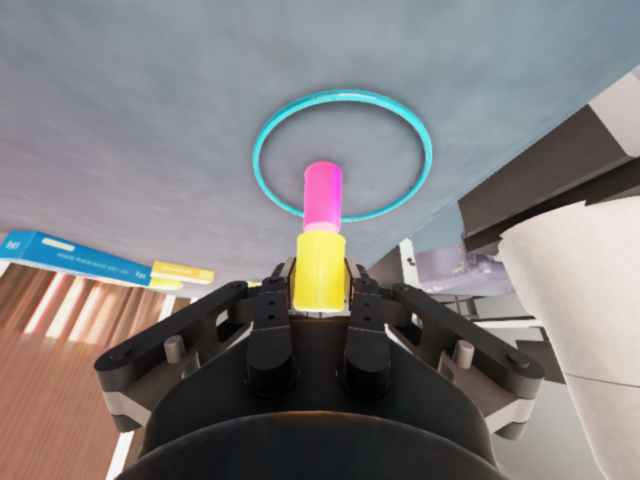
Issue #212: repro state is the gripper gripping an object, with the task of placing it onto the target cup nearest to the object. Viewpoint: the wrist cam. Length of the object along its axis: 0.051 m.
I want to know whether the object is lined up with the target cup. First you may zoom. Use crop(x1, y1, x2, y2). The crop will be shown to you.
crop(270, 200, 420, 350)
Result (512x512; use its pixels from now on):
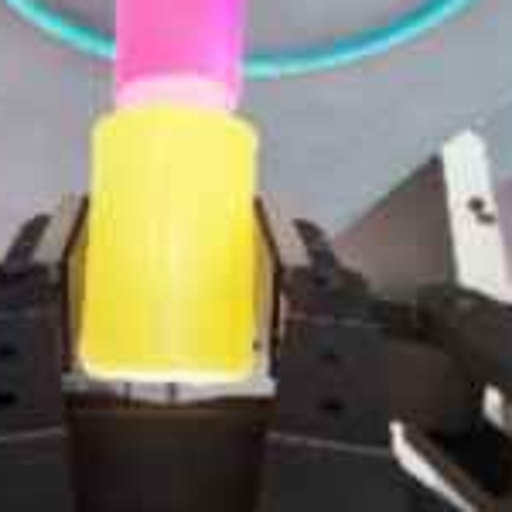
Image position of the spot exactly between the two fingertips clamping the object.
(171, 247)
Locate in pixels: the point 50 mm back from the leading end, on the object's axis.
(165, 369)
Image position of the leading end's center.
(174, 139)
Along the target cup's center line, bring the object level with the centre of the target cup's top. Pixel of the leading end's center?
(175, 115)
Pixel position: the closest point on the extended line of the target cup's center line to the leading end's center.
(175, 130)
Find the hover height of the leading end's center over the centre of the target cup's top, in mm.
6.1 mm
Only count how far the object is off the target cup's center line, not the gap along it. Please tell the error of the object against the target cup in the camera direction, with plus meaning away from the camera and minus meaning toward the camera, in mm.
+4.7 mm
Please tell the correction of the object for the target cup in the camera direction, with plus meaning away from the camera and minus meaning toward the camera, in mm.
-4.7 mm
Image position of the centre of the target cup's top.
(176, 106)
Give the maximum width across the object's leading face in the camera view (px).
164 px
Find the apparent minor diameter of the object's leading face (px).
63 px
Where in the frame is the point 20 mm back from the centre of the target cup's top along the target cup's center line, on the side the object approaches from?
(173, 190)
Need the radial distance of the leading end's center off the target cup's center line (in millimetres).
4.7 mm
